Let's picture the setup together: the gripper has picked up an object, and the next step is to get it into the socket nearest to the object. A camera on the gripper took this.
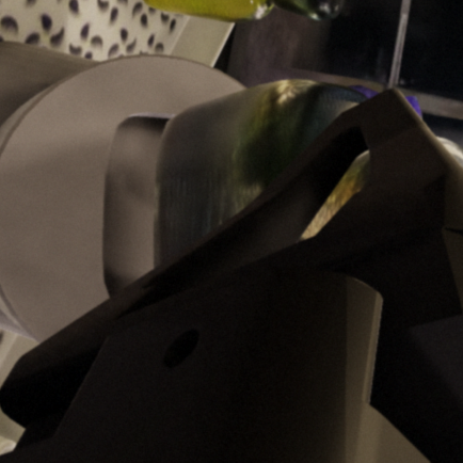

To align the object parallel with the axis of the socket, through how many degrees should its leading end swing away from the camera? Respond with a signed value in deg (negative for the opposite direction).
1

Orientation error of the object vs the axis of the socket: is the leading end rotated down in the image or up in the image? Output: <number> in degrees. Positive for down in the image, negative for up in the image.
0

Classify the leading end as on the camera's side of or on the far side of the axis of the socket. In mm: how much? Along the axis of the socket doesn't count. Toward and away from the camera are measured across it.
6.2 mm to the far side
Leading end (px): [211, 212]
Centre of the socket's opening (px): [168, 212]
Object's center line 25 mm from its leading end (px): [250, 213]
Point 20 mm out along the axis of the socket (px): [193, 213]
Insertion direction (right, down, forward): [-0.63, 0.05, 0.78]
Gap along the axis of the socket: 18.2 mm
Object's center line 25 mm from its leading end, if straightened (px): [249, 213]
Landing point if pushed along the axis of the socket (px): [187, 211]
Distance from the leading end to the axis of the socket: 6.3 mm
